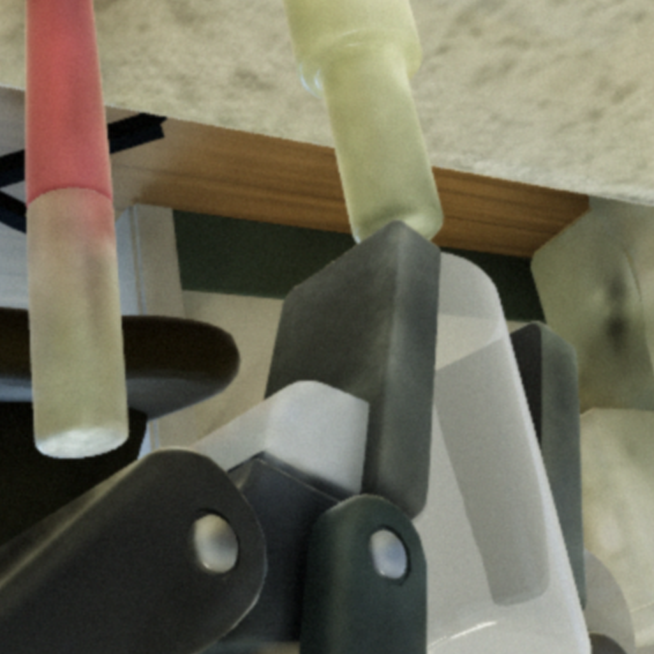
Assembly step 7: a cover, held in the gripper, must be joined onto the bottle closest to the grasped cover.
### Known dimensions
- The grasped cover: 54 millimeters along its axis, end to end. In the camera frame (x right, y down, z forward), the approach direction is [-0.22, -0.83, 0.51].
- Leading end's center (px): x=420, y=315
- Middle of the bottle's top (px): x=400, y=232
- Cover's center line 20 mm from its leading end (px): x=438, y=425
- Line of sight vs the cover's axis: 40°
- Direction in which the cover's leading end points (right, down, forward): [-0.13, -0.53, 0.84]
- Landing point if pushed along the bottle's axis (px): x=406, y=254
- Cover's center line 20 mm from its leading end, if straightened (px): x=453, y=462

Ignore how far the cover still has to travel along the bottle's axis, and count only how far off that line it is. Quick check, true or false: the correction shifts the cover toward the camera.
True

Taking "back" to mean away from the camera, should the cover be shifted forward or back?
forward

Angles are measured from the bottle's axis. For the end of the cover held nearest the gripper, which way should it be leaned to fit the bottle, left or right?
right

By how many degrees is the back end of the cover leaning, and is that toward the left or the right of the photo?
2°, toward the left.

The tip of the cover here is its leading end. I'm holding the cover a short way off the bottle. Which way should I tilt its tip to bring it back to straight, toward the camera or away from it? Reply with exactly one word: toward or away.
toward

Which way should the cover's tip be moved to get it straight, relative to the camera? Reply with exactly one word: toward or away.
toward
